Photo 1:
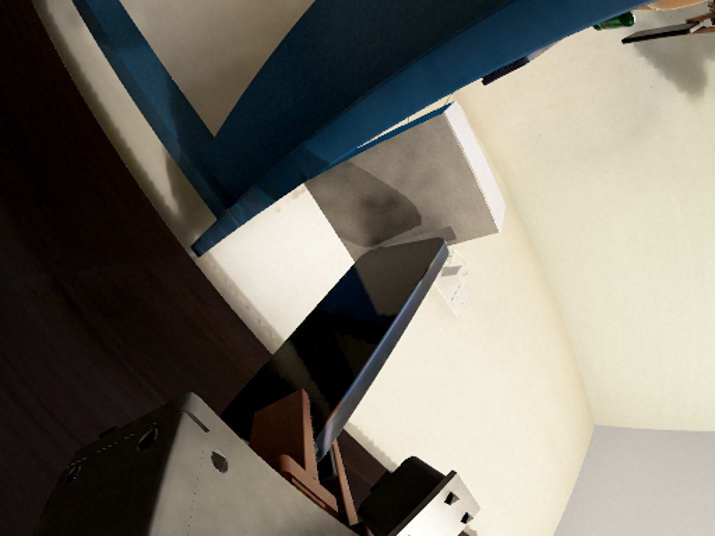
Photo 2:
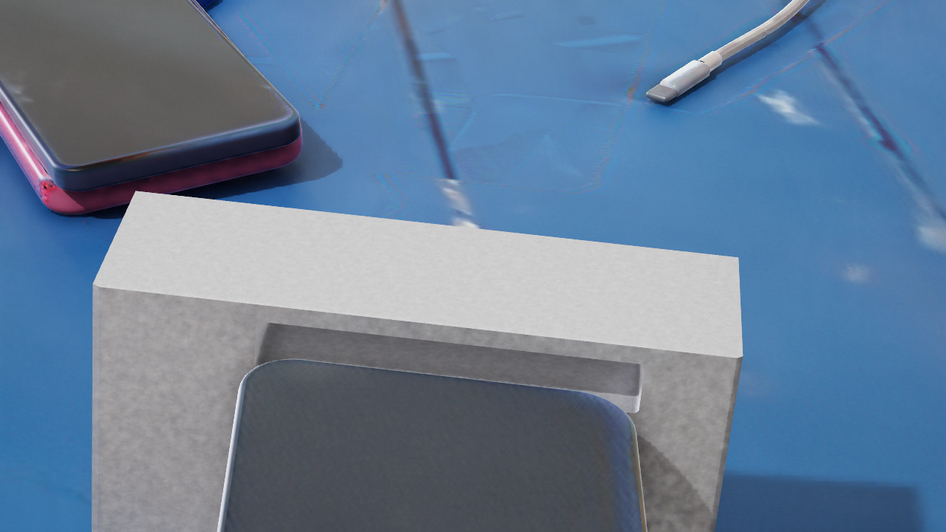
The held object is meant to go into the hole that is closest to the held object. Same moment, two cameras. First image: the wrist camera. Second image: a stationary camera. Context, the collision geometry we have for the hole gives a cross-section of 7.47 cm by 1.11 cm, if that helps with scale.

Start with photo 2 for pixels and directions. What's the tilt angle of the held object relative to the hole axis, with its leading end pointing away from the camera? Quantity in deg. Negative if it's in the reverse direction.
-1
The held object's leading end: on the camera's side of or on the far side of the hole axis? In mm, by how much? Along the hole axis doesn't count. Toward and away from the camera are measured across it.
1.6 mm to the far side
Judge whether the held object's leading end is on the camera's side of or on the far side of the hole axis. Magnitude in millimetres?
1.6 mm to the far side
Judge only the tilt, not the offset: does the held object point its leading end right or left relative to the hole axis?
Left
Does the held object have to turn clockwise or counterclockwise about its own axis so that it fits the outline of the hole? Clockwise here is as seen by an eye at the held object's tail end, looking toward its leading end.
Counterclockwise
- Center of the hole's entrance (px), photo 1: [409, 245]
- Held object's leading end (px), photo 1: [406, 248]
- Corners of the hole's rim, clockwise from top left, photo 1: [367, 251], [450, 225], [457, 238], [373, 262]
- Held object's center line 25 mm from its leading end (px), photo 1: [391, 268]
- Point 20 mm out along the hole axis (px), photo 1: [400, 260]
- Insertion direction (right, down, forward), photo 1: [0.42, -0.58, 0.70]
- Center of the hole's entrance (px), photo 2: [448, 367]
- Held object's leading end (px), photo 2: [436, 394]
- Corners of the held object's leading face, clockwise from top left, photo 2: [273, 353], [603, 390], [595, 435], [268, 398]
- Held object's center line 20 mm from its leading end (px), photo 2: [435, 455]
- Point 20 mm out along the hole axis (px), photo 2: [438, 423]
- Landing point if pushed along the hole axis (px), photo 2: [440, 373]
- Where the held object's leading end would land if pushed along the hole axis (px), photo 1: [409, 243]
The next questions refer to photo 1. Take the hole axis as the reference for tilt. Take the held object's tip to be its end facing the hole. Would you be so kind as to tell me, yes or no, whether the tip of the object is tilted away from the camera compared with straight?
No
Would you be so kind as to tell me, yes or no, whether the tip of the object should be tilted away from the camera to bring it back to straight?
Yes
